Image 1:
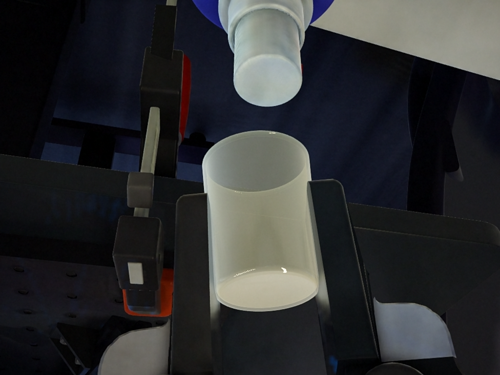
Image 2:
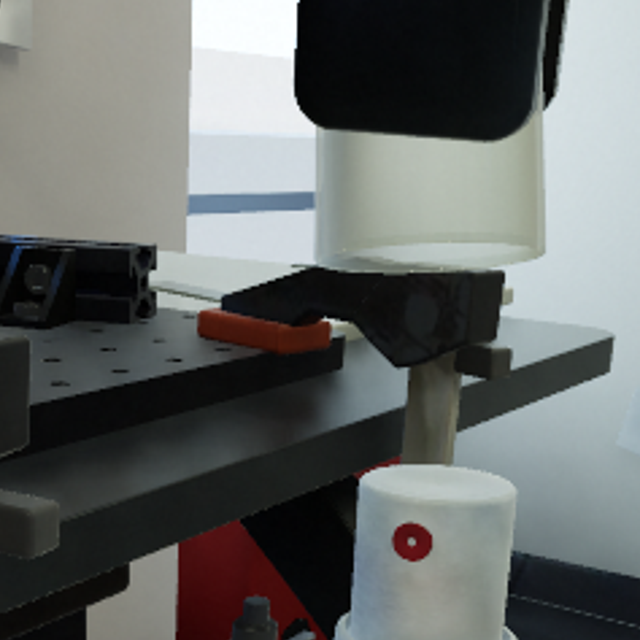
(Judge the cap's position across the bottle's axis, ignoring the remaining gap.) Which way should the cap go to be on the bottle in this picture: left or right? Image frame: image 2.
right
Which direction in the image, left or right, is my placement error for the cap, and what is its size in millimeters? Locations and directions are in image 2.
Left, 3.1 mm
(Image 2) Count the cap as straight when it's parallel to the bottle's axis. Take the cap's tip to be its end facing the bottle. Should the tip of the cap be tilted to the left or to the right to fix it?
The tip should be tilted to the left.
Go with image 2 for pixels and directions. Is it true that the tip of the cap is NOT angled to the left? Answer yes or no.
yes
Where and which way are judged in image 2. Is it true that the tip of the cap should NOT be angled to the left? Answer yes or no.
no
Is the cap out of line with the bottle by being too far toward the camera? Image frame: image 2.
No
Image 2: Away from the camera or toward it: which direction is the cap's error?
Away from the camera.
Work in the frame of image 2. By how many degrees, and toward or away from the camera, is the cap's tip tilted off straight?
3 degrees, away from the camera.
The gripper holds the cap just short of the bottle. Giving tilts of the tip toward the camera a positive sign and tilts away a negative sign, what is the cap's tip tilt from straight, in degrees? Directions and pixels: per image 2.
-3°
